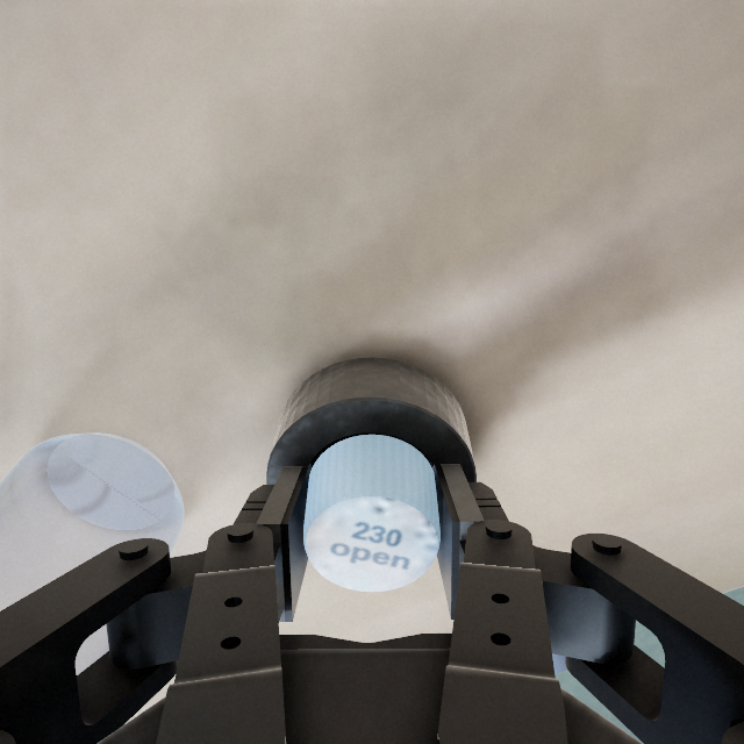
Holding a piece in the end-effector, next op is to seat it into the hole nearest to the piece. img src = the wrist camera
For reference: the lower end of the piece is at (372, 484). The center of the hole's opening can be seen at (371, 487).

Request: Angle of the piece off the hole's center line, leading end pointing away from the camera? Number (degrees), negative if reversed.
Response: -0.2
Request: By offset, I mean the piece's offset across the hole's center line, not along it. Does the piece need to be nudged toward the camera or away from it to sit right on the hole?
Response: Away from it
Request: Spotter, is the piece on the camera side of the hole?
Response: Yes
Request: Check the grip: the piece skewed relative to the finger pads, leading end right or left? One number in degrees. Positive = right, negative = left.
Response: 0.1
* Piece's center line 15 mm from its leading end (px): (371, 524)
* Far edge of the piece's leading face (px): (370, 530)
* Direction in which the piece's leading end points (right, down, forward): [0.00, -0.50, 0.87]
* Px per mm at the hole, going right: 3.7
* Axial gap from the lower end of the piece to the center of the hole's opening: 1.3 mm
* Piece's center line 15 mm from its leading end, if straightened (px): (371, 524)
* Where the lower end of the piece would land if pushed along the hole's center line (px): (372, 481)
